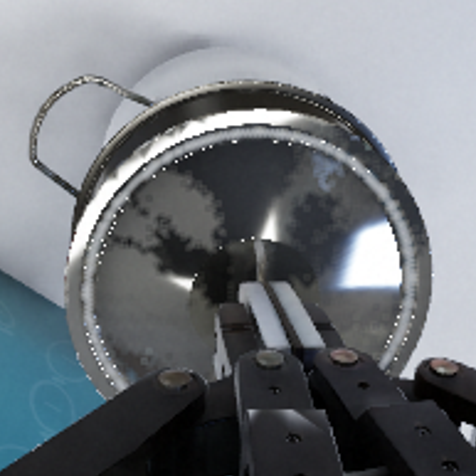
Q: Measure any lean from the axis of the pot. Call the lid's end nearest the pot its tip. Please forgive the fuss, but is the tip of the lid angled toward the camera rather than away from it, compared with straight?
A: No
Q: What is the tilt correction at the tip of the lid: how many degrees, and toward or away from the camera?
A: 9° toward the camera
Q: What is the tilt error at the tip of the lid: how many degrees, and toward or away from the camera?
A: 9° away from the camera
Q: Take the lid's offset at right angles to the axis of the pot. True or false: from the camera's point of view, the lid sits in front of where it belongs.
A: False
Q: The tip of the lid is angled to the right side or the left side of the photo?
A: It is angled to the left side.
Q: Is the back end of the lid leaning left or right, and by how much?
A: Right, 3°
